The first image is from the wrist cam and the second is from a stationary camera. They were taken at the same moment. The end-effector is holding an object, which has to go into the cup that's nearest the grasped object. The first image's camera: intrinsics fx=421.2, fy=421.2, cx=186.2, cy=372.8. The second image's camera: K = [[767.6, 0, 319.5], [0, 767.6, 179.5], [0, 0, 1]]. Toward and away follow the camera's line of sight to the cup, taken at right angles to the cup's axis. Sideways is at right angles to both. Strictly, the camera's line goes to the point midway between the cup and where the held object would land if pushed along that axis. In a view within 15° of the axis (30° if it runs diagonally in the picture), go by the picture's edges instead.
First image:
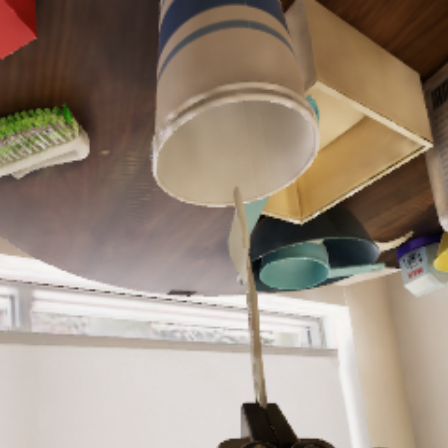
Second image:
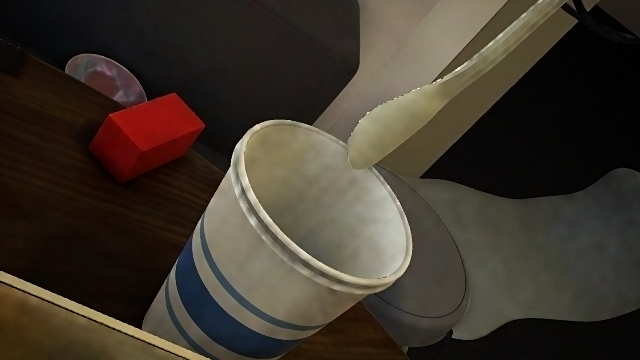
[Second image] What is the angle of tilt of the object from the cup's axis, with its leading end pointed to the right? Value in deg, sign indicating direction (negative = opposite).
-8

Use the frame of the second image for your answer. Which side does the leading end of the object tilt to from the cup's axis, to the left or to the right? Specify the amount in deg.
8° left

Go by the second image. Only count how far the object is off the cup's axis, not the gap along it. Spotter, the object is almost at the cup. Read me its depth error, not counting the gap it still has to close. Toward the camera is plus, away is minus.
+4 mm

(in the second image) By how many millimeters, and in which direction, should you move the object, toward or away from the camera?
4 mm away from the camera

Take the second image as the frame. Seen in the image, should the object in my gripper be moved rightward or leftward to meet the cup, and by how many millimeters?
Rightward, 1 mm

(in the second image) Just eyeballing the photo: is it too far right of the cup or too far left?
It's too far left.

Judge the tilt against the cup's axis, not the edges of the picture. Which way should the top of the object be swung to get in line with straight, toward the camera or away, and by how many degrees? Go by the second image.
Toward the camera, 20°

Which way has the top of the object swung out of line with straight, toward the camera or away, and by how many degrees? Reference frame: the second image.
Away from the camera, 20°

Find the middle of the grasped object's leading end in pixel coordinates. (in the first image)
(238, 200)

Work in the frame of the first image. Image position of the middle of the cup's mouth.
(233, 162)

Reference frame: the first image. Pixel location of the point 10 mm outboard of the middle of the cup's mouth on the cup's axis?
(235, 179)

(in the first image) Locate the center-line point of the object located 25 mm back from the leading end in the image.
(242, 233)

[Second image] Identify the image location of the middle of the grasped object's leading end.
(352, 167)

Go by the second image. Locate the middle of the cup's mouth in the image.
(330, 196)

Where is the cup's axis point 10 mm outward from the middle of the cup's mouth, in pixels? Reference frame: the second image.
(344, 181)

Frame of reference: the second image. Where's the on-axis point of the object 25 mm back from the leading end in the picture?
(400, 128)

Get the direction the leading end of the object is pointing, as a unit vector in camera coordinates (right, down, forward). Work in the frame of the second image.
[-0.76, 0.62, 0.20]

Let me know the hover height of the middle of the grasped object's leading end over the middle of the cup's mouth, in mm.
20

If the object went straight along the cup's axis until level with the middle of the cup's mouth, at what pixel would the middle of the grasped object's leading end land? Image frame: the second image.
(324, 197)

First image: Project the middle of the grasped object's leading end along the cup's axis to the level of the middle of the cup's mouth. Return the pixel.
(234, 166)

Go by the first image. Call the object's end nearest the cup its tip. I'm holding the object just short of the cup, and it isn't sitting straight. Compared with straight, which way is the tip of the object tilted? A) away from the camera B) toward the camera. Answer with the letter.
A

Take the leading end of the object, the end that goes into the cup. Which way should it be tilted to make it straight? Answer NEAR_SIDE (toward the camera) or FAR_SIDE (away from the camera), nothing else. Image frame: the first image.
NEAR_SIDE

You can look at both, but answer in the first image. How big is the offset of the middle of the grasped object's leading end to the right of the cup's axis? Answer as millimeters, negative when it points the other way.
0

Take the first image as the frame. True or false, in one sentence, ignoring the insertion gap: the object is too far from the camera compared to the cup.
True, it is too far from the camera.
